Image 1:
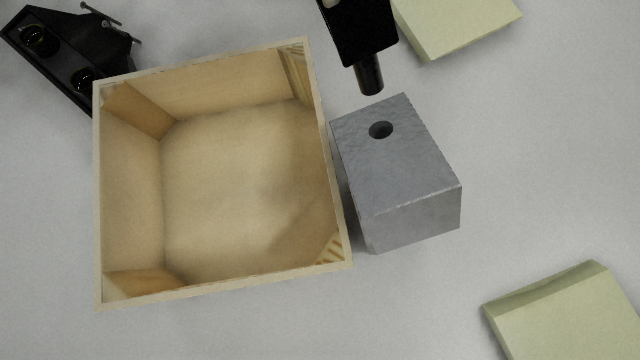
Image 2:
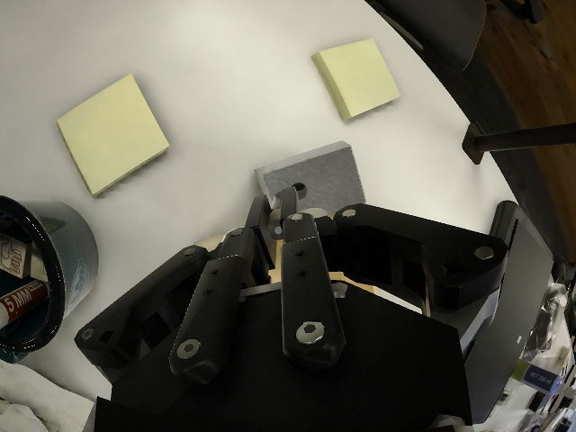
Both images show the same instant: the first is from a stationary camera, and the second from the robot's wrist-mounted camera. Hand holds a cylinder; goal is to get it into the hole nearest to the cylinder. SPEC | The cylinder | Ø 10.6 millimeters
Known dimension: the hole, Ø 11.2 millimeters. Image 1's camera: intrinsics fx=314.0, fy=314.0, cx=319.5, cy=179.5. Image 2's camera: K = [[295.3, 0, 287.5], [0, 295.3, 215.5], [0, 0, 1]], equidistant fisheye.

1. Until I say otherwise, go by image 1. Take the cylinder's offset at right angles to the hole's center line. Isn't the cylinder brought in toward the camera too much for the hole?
No
